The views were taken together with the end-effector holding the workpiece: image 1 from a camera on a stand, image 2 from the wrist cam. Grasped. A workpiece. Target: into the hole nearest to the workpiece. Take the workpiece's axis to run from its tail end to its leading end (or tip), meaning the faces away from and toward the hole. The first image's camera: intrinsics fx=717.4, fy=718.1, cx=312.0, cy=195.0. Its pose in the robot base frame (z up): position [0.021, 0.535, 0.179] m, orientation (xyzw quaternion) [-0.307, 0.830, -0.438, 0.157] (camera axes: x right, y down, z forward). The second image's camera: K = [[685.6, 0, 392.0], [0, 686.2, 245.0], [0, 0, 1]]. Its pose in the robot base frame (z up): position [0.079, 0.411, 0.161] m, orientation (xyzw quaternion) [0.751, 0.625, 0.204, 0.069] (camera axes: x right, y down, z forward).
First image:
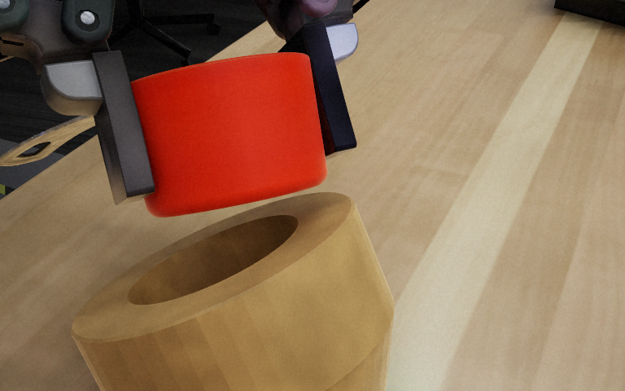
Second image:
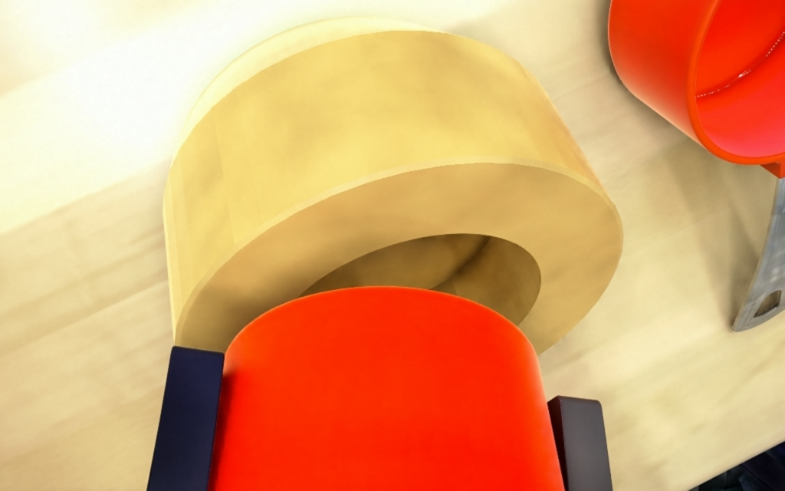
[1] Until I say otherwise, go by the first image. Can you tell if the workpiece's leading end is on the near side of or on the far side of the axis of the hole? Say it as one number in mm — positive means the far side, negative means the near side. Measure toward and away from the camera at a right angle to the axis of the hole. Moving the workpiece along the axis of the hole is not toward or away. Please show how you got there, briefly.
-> The first image: leading end at [240, 200], hole at [213, 256]
The second image: leading end at [380, 364], hole at [410, 323]
Let g be the gap along the axis, d the offset away from the first image's camera, and s the offset to the right in the first image
s ≈ 13.5 mm
In the first image it looks 11.0 mm out along the axis: 0.97 g + 0.24 d - 0.01 s = 11.0
In the second image it looks -6.9 mm across the axis (right is positive): -0.68 d - 0.73 s = -6.9
Solving: g = 12.6 mm, d = -4.3 mm
Answer: -4.3

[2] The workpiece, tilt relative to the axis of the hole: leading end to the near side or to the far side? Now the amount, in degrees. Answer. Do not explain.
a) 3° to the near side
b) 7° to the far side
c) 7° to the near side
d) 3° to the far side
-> c
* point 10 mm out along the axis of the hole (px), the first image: [198, 225]
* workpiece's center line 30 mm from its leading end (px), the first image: [218, 93]
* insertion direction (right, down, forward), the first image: [0.38, 0.90, 0.22]
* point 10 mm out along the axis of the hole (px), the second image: [425, 368]
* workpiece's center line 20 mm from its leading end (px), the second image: [380, 485]
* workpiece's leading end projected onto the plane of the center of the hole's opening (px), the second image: [362, 302]
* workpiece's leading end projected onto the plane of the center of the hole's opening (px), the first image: [258, 240]
